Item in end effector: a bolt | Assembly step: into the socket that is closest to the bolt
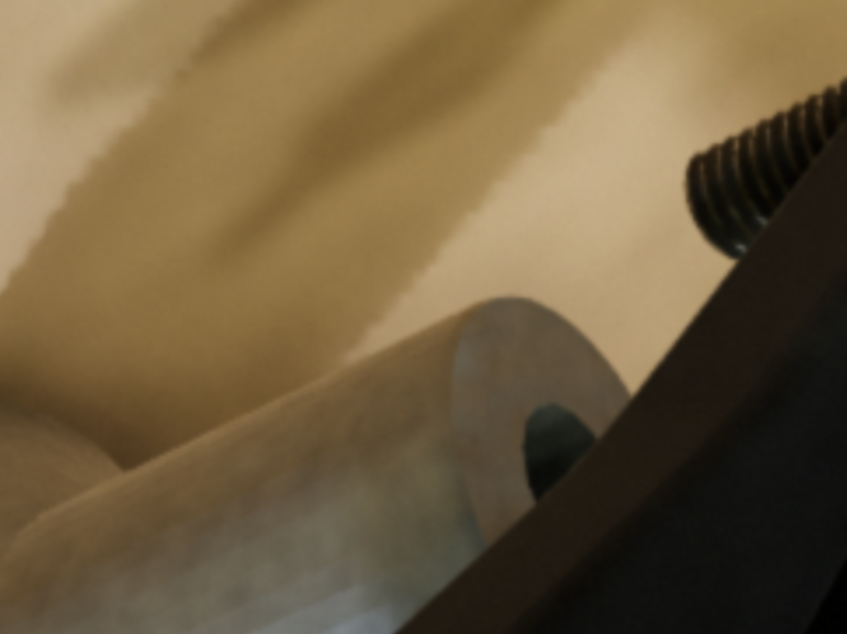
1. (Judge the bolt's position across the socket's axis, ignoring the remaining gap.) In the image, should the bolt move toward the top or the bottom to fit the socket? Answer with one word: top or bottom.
bottom
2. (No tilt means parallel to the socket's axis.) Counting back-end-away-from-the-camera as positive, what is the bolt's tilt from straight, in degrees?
-4 degrees
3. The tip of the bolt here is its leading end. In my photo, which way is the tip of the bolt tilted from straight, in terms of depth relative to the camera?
Away from the camera
